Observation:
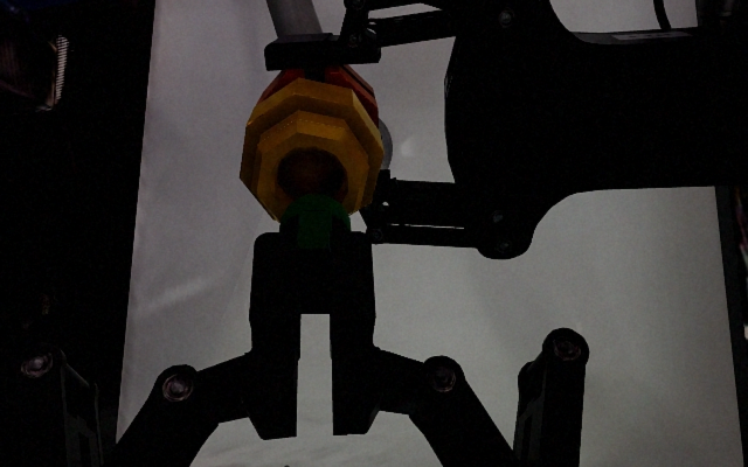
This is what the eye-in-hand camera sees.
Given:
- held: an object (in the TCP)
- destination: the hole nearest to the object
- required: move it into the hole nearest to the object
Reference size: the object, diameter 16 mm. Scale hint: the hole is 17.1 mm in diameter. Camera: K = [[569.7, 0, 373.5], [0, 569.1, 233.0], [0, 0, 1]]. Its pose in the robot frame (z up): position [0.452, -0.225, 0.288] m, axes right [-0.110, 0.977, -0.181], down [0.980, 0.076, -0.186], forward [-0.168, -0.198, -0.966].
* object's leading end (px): [315, 221]
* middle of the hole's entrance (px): [309, 183]
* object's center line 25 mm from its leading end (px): [314, 276]
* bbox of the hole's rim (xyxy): [272, 148, 346, 216]
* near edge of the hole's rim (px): [312, 148]
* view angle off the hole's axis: 23°
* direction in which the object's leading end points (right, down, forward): [-0.08, -0.46, 0.88]
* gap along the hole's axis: 0.0077 m
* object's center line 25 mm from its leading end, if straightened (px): [311, 277]
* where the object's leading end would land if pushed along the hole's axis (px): [316, 207]

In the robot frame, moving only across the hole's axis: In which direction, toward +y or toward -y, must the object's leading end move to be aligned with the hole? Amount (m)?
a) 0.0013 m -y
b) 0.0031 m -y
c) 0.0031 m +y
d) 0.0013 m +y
a

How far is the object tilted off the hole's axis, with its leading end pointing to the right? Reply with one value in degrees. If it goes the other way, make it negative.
-1

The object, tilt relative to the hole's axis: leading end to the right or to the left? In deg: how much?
left, 1°

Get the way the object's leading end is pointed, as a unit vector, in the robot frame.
[-0.59, -0.28, -0.75]

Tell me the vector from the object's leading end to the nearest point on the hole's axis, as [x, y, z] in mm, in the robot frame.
[-4.9, -1.3, 4.4]

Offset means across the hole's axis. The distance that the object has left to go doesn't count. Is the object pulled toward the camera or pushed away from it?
pushed

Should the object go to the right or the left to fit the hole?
It should go to the left.
